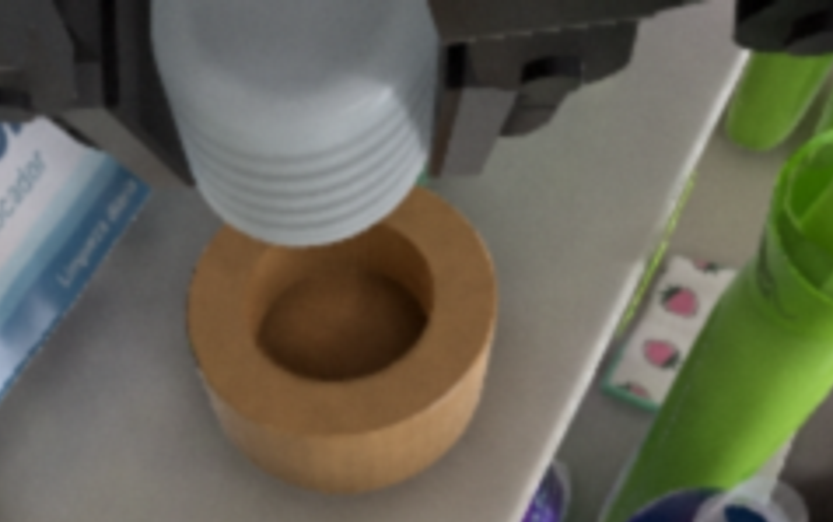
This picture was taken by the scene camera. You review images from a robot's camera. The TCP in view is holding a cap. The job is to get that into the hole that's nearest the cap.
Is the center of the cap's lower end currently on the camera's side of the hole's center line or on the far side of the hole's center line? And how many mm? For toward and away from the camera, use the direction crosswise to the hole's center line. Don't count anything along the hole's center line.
Camera's side, 1.2 mm

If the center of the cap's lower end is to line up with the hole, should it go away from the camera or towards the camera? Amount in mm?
Away, 1.2 mm

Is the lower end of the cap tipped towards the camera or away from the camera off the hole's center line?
Away

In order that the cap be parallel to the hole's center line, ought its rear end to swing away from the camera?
Yes

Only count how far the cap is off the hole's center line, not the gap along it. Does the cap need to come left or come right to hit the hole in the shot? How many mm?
Right, 1.6 mm

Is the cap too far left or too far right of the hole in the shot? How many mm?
Left, 1.6 mm
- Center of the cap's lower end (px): [308, 129]
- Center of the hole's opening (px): [337, 297]
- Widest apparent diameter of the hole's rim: 193 px
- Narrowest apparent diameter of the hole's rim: 162 px
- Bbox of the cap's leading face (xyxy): [187, 15, 433, 247]
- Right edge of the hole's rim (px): [434, 284]

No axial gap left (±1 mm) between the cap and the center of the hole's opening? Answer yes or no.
No
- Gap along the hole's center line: 36.7 mm
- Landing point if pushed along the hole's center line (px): [328, 304]
